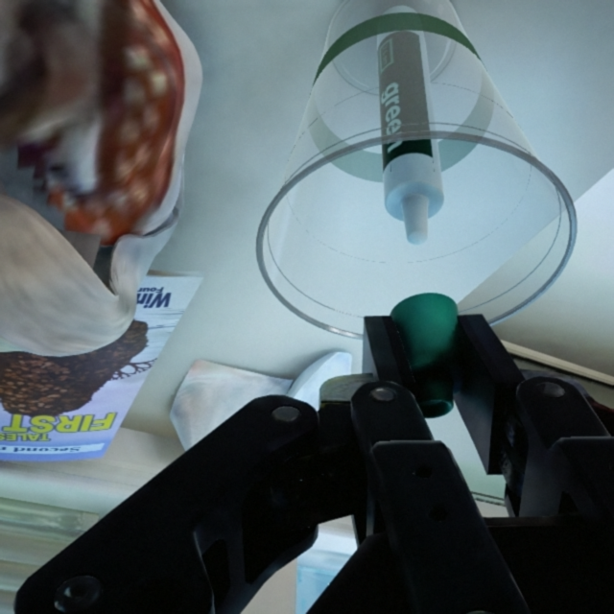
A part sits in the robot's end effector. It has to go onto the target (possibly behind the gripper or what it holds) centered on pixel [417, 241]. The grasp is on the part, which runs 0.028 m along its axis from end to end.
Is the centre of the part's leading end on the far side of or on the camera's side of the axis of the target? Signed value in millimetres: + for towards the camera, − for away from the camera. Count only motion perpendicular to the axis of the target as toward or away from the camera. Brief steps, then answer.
Leading end at (422, 311), target at (417, 241)
Gap along the axis ≈ 29.8 mm
Pushed straight on, it lands at (414, 225)
Its miss has a component of 16.7 px towards the camera
Scale that way ≈ 2.36 px/mm
Offset = 16.7 / 2.36 = 7.1 mm
Answer: 7.1

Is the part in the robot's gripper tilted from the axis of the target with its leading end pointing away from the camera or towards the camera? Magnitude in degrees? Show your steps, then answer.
Leading end at (422, 311)
20 mm back along its center line: (429, 380)
If it were straight, that would be at (429, 380)
The difference has a component of 0.4 px away from the camera
At about 2.1 px/mm, that's 0.4 / 2.1 = 0.2 mm
Its rear end leans asin(0.2 / 20) = 1° that way, so its leading end points towards the camera
Answer: 1° towards
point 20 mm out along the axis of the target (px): (423, 297)
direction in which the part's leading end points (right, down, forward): [0.02, -0.81, 0.58]
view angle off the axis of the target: 49°
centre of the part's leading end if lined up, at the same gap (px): (426, 327)
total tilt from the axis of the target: 1°
